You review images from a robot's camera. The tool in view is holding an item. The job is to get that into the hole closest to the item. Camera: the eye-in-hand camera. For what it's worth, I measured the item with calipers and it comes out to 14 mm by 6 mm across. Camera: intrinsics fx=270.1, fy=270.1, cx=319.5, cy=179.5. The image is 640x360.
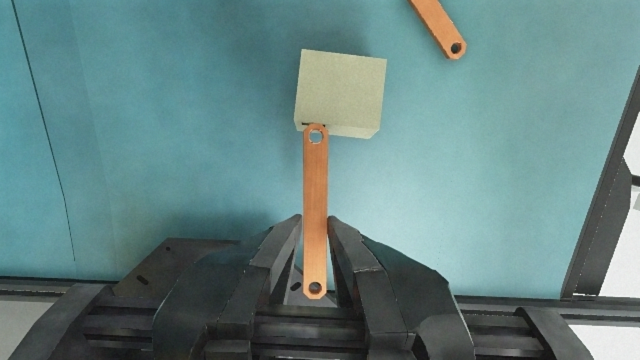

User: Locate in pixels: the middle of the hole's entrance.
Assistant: (313, 124)
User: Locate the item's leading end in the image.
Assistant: (315, 123)
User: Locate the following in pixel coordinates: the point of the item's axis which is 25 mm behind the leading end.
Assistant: (315, 167)
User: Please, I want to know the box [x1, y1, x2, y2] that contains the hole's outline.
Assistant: [301, 122, 325, 127]
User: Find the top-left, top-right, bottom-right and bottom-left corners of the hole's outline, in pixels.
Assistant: (301, 122), (325, 125), (324, 127), (301, 124)
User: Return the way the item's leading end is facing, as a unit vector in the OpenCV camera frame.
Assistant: [0.01, -0.99, -0.12]
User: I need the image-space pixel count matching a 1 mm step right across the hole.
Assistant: 1.6
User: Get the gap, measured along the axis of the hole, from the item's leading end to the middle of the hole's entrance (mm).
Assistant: 2.4
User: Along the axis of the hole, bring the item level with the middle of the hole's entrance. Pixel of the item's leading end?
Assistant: (316, 119)
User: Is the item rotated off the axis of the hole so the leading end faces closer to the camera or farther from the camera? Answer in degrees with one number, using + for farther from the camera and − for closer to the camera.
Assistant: -8
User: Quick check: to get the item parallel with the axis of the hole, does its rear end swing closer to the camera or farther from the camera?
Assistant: Closer
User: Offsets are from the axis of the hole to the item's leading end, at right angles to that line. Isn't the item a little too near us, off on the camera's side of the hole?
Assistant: Yes
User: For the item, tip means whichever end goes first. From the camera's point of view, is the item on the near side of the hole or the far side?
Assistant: The near side.
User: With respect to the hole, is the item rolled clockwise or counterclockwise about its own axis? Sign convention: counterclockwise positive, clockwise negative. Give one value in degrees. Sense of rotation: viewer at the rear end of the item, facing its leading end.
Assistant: -1
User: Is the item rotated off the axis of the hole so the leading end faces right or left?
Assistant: Left
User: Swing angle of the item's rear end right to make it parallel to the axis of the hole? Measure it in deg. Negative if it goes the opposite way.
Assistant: -6
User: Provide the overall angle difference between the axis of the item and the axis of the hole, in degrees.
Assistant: 10
